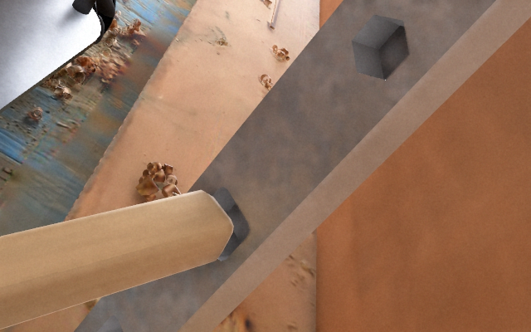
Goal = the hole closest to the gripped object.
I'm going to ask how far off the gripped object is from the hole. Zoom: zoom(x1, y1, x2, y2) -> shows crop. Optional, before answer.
zoom(60, 92, 300, 332)
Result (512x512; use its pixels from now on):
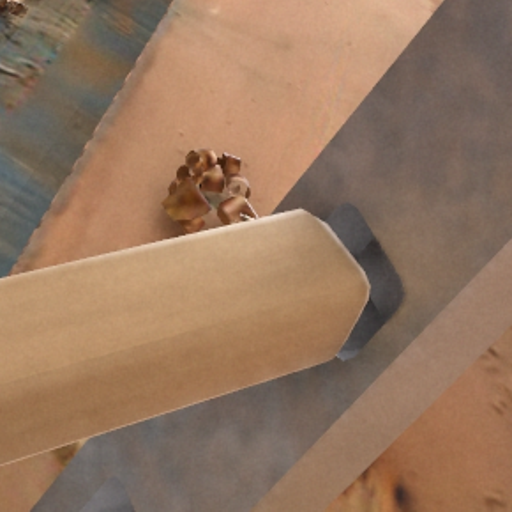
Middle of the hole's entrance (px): (345, 281)
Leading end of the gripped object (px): (329, 281)
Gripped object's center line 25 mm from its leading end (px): (194, 318)
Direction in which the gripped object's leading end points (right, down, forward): [0.72, -0.15, 0.68]
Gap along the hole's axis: 3.7 mm
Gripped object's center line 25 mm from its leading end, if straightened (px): (205, 290)
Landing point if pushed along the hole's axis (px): (345, 279)

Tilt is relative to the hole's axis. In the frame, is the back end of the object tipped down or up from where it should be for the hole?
down

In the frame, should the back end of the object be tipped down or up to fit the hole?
up

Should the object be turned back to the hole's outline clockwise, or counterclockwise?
clockwise

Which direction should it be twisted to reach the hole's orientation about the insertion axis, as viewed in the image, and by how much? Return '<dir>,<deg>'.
clockwise,6

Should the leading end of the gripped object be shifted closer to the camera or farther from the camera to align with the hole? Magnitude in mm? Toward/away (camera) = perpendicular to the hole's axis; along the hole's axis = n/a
0.1 mm farther

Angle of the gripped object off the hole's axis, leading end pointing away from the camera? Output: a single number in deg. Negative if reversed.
-8

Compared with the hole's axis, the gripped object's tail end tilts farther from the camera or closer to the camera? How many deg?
8 degrees farther
